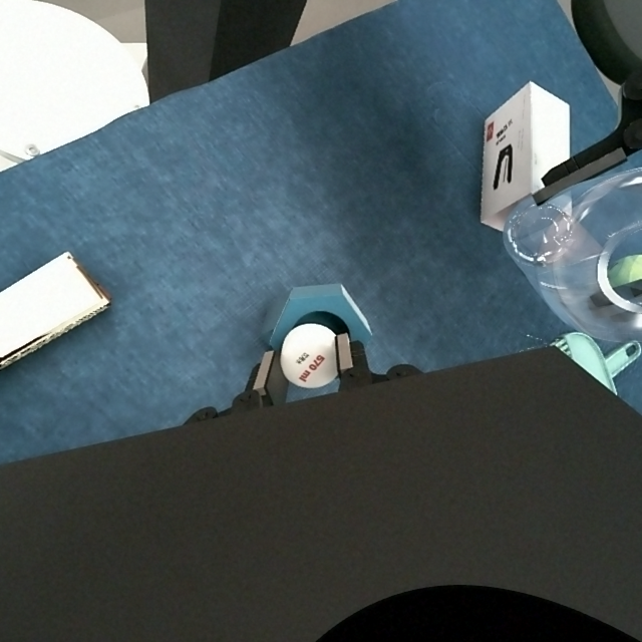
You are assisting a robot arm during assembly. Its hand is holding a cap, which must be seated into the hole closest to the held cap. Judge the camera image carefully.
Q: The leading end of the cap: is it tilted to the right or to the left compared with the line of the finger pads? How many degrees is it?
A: Right, 1 degree
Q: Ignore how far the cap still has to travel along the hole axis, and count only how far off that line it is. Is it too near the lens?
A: No
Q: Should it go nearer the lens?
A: Yes
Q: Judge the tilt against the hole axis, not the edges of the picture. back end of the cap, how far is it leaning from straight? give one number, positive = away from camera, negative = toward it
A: +8°
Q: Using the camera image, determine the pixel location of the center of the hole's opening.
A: (320, 339)
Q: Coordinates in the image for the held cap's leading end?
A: (311, 348)
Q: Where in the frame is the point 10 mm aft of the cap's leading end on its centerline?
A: (311, 358)
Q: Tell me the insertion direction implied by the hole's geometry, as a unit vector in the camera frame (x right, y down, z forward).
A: [0.00, -0.31, 0.95]
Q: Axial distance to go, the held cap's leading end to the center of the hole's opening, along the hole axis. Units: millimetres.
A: 3.0 mm
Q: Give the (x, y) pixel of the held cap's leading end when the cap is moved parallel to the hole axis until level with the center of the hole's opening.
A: (311, 346)
